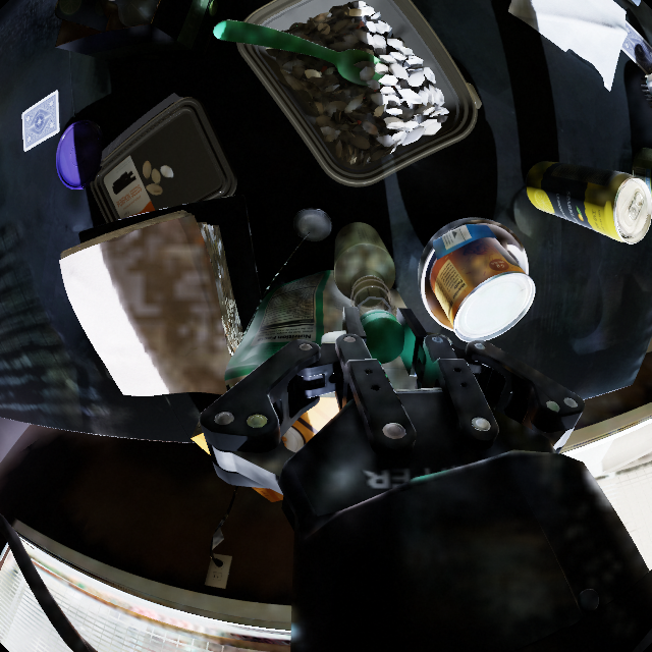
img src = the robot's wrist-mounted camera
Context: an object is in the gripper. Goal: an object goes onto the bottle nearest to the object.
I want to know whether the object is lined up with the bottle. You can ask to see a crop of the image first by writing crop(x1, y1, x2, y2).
crop(330, 280, 440, 390)
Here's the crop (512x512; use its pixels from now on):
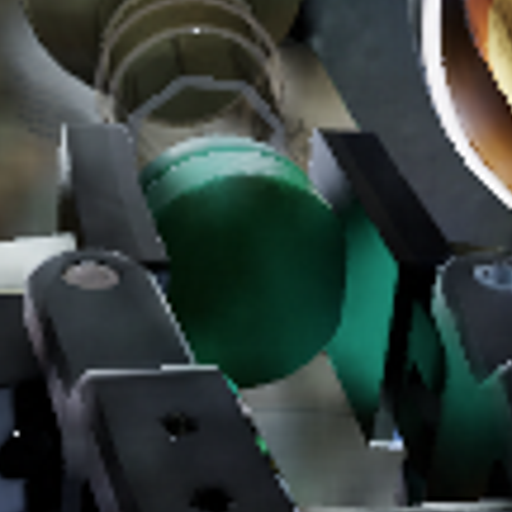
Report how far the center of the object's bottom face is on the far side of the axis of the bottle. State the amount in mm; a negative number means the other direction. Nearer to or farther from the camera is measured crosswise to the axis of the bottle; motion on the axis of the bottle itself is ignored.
5.7
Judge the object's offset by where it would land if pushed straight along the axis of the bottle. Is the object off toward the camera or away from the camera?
away from the camera
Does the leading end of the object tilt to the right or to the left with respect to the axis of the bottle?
Left
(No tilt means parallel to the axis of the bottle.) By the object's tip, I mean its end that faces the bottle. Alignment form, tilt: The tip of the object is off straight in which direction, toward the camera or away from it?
The tip is off straight by 10° away from the camera.
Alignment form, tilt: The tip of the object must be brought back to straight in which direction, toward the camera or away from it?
The tip must be brought back 10° toward the camera.
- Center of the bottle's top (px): x=203, y=149
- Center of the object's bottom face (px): x=216, y=236
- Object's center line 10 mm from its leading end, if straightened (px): x=225, y=281
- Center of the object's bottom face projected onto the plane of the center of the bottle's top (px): x=206, y=190
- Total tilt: 12 deg
